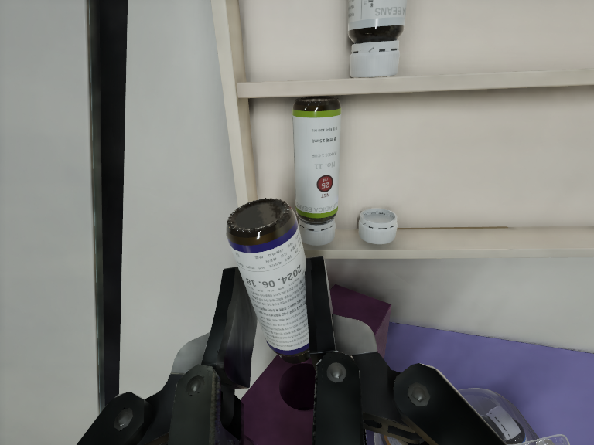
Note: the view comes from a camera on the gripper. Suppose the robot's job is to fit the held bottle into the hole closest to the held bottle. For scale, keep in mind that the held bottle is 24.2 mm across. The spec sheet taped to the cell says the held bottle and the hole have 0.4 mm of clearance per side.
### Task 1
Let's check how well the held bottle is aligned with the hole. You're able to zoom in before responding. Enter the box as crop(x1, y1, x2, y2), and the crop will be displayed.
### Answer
crop(70, 75, 440, 445)
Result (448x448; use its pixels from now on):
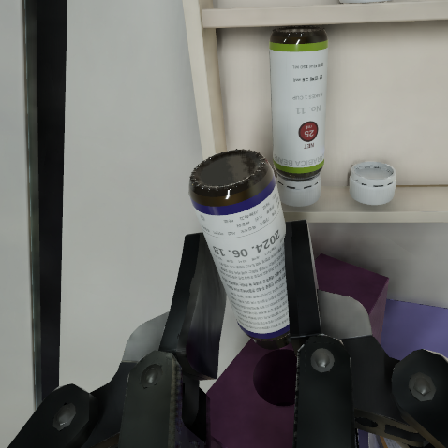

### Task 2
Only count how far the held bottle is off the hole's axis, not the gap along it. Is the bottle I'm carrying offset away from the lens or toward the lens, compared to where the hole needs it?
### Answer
It's offset toward the lens.

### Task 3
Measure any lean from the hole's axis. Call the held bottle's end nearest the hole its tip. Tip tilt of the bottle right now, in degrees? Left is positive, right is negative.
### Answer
-8.5°

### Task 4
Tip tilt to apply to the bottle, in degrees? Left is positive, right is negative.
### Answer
+8.5°

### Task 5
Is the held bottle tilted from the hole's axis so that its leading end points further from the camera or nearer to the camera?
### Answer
further

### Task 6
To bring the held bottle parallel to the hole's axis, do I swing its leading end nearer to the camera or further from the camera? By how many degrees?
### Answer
4.3° nearer
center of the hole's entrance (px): x=283, y=375
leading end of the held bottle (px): x=274, y=326
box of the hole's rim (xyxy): [253, 349, 313, 406]
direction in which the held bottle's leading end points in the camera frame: [0.19, 0.83, 0.53]
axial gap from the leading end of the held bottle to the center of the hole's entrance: 30.3 mm
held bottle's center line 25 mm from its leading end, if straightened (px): x=271, y=275
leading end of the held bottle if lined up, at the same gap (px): x=280, y=324
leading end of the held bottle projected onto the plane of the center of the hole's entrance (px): x=277, y=378
